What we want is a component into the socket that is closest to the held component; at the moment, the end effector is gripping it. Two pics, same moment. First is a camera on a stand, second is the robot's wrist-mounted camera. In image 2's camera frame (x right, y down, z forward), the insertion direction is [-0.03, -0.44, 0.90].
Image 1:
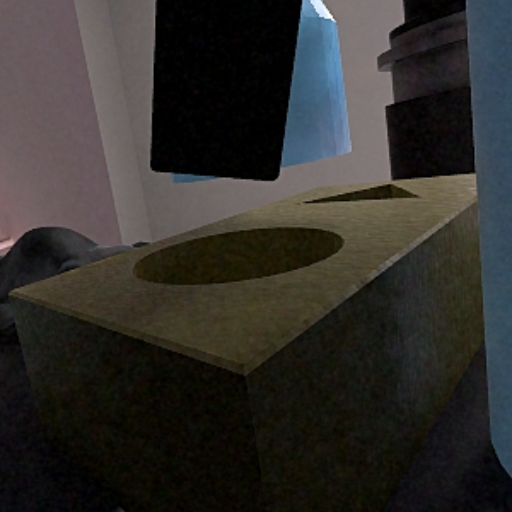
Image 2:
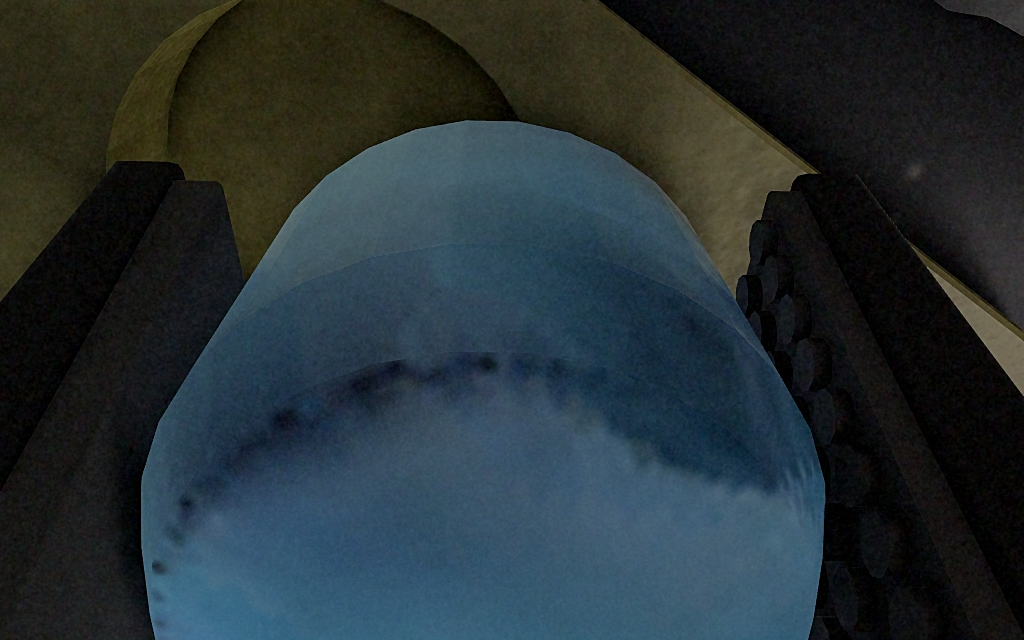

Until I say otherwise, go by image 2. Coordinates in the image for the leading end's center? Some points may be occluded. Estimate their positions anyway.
x=489, y=354

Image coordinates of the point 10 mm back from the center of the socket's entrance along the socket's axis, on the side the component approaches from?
x=307, y=258

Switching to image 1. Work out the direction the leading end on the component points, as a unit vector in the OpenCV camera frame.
[0.19, 0.97, 0.16]

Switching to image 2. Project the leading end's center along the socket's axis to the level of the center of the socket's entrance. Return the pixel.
x=488, y=281

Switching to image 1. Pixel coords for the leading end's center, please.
x=256, y=166

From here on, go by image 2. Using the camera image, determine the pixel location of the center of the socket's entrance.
x=327, y=218

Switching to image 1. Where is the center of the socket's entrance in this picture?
x=232, y=250

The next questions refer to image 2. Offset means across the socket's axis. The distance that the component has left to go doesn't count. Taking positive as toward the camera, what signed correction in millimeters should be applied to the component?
+2.7 mm

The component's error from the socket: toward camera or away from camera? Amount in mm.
Away from camera, 2.7 mm.

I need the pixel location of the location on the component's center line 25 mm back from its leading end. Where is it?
x=485, y=567

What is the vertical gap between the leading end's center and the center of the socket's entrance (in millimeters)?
15.0 mm

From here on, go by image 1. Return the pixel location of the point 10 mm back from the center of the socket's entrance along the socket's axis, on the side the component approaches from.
x=224, y=201

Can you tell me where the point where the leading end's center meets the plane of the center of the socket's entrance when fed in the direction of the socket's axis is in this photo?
x=266, y=231
